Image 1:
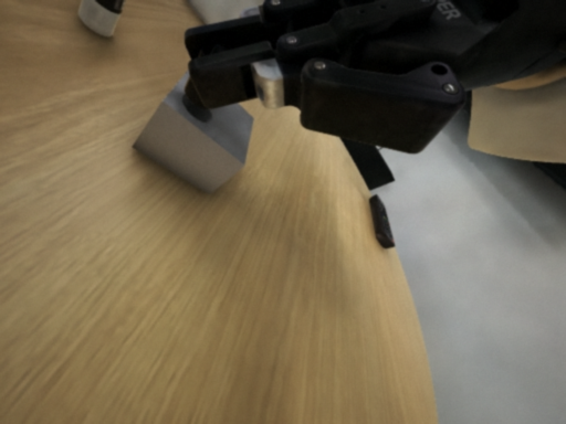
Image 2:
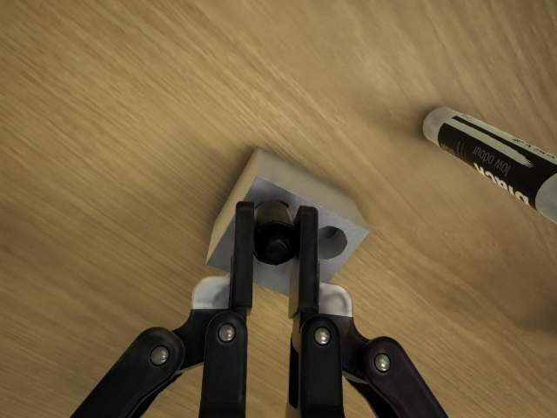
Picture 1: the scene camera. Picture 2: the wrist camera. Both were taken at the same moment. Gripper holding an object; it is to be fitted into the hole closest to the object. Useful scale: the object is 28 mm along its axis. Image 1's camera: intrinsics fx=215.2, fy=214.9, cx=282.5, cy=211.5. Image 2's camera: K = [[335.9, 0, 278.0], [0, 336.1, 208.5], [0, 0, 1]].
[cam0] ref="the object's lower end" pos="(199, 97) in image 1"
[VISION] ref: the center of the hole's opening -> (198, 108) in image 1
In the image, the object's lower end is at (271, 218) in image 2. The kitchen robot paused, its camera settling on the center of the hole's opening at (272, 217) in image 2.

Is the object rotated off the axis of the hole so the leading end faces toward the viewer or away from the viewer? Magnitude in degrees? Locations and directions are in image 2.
Away, 6 degrees
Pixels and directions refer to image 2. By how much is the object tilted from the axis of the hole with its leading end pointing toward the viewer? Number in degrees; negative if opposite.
-6
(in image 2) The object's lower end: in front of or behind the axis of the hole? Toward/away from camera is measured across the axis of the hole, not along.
In front
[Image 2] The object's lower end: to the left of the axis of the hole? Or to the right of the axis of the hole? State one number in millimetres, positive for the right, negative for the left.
-0.5
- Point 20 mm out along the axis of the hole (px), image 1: (218, 83)
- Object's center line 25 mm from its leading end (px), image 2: (275, 247)
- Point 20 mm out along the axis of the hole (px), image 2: (274, 243)
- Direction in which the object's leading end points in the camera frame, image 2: [-0.07, -0.39, 0.92]
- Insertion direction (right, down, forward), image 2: [-0.06, -0.48, 0.88]
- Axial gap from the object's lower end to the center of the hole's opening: 7.3 mm
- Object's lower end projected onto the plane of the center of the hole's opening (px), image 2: (271, 210)
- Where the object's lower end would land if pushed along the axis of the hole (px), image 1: (192, 106)
